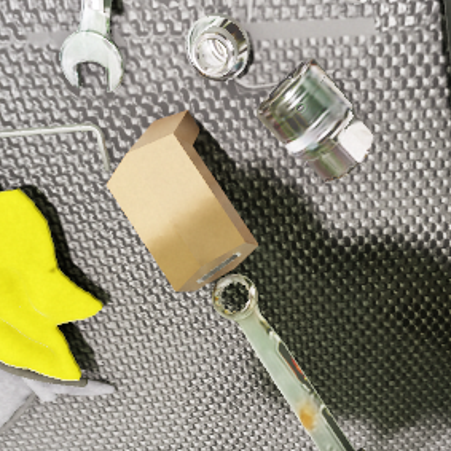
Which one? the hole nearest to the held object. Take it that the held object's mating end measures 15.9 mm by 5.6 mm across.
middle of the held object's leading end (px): (223, 278)
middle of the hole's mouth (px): (218, 267)
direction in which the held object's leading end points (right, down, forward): [-0.54, -0.83, 0.12]
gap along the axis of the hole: 3.4 mm
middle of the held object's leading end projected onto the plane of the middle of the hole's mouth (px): (217, 270)
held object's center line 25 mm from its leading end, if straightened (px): (262, 337)

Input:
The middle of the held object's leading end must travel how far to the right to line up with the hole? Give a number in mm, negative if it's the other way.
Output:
0.7

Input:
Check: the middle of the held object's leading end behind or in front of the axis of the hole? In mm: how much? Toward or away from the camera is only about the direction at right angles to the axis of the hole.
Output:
Can't tell exactly from this view: somewhere between 2.0 mm in front and 9.0 mm behind. A closer look or another angle would help.

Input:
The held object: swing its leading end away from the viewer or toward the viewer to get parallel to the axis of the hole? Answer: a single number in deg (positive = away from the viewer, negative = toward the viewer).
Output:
-2
